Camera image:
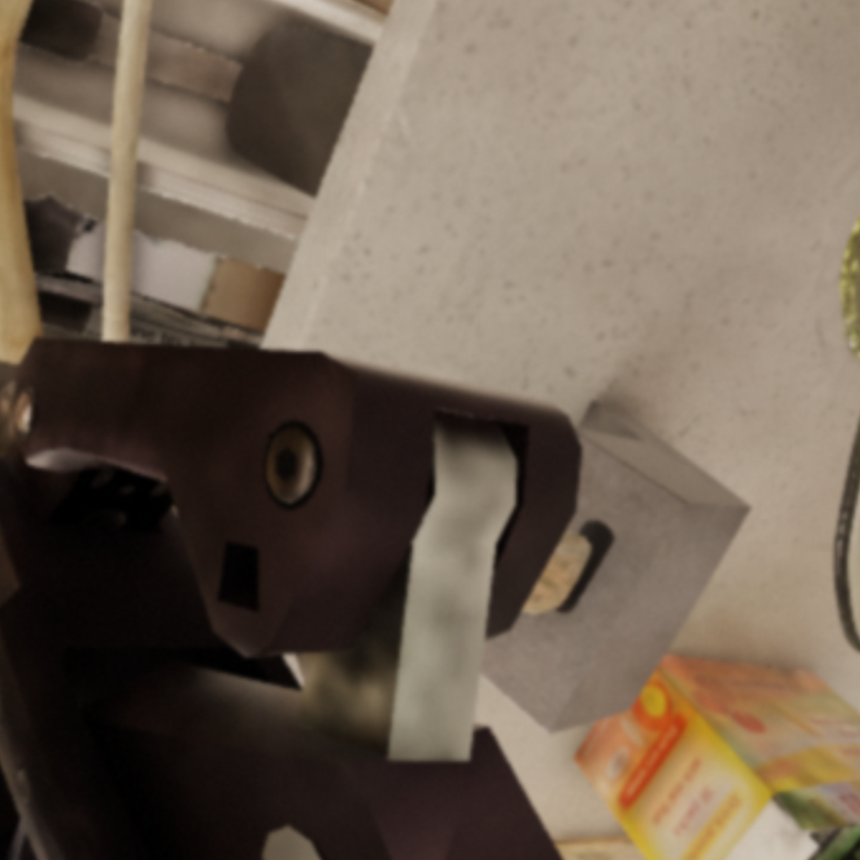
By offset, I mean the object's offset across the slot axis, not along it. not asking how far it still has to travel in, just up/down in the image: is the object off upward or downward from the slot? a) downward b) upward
a
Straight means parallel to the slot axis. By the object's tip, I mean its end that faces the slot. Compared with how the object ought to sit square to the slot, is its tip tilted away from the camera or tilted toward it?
Toward it
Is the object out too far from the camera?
No
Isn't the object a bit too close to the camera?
Yes
